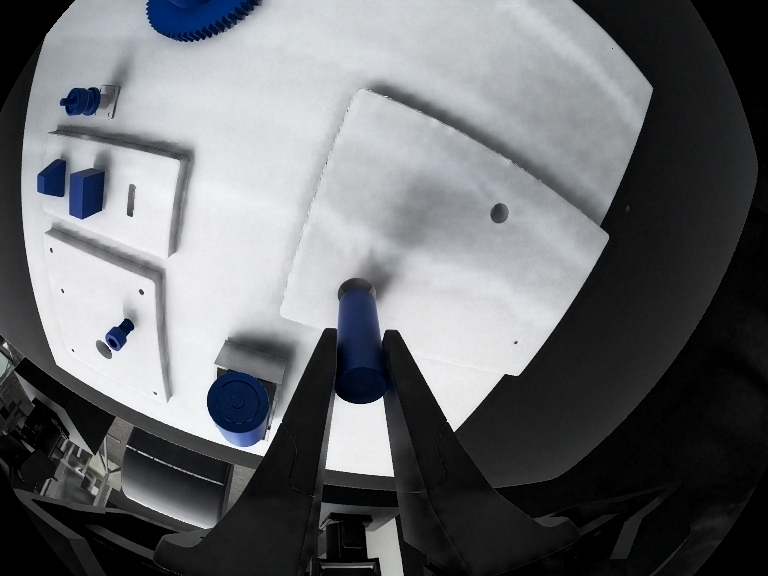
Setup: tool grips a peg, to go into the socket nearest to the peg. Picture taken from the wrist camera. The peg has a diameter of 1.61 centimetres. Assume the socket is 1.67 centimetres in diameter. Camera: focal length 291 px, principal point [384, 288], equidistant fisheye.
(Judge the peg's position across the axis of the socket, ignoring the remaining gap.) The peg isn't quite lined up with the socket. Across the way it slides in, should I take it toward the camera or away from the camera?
toward
